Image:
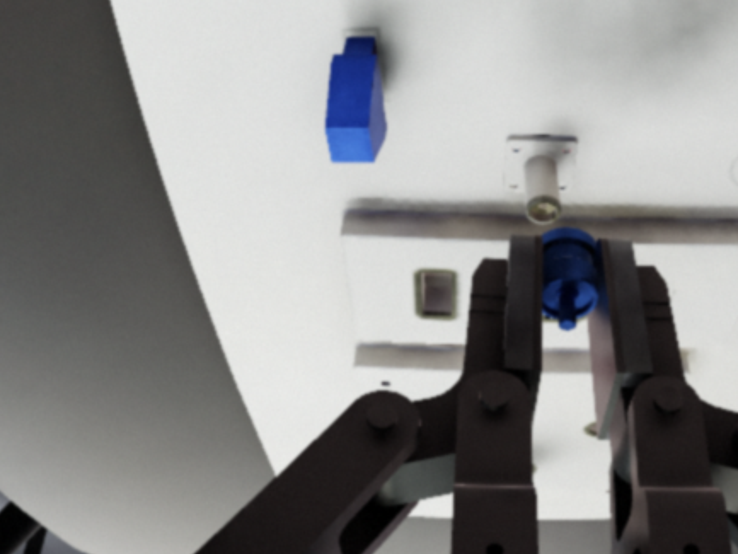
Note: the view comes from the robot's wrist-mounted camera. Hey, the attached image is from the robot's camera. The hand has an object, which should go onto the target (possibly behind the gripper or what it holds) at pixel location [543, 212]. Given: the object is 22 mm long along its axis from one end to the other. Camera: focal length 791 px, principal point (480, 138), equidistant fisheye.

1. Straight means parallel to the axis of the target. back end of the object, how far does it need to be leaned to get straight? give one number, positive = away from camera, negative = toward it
+6°
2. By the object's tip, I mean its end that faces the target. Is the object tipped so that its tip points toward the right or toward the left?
Its tip points toward the right.
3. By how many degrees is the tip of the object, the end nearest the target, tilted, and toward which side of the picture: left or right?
2° to the right
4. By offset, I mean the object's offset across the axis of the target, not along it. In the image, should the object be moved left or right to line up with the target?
Left
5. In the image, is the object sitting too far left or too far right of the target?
Right
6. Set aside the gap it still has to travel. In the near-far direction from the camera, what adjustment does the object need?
Move it farther from the camera.
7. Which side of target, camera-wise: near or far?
Near.
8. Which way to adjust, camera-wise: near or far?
Far.
